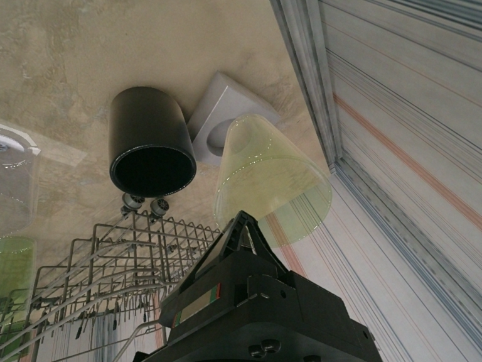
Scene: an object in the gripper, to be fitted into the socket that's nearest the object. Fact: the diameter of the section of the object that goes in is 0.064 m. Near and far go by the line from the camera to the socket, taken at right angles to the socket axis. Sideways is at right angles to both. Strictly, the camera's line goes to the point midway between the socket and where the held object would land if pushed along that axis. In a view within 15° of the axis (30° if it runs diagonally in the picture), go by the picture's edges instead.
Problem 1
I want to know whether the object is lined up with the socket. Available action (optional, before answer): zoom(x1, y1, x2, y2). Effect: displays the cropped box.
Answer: zoom(160, 60, 360, 260)
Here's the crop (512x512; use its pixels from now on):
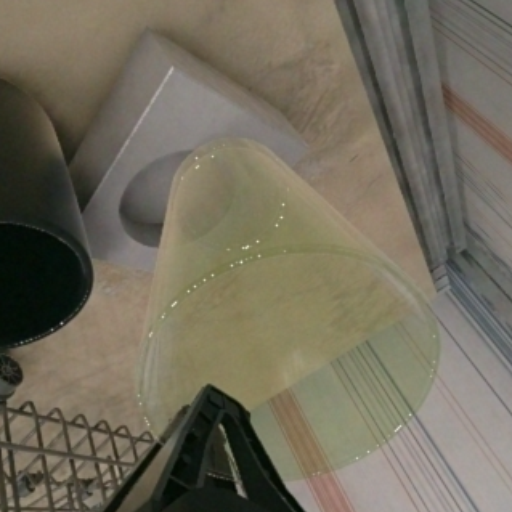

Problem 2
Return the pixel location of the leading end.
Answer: [230, 198]

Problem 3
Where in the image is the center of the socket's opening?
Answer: [179, 203]

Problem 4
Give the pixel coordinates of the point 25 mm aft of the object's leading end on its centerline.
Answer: [236, 217]

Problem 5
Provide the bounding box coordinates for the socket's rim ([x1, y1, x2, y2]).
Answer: [118, 150, 235, 248]

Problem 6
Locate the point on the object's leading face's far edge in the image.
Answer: [251, 247]

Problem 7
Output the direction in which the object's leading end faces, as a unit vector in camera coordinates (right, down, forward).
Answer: [-0.07, -0.54, 0.84]

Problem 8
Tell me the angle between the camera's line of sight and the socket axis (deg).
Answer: 45

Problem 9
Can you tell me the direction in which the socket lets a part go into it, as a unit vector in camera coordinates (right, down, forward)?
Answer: [-0.35, -0.76, 0.54]

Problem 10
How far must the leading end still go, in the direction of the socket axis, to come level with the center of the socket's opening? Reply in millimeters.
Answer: 22.1 mm

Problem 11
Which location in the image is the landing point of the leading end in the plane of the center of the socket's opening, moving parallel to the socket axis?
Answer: [214, 172]

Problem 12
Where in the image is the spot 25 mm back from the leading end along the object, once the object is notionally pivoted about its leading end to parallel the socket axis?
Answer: [249, 232]

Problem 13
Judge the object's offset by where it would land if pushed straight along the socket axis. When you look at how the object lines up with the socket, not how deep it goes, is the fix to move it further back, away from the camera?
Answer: Yes

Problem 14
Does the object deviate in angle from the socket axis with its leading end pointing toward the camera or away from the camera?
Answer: Away

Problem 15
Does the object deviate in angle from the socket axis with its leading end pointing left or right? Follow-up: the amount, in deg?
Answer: 6 degrees right

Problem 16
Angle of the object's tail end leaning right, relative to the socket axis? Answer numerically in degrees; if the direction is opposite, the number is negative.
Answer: -6
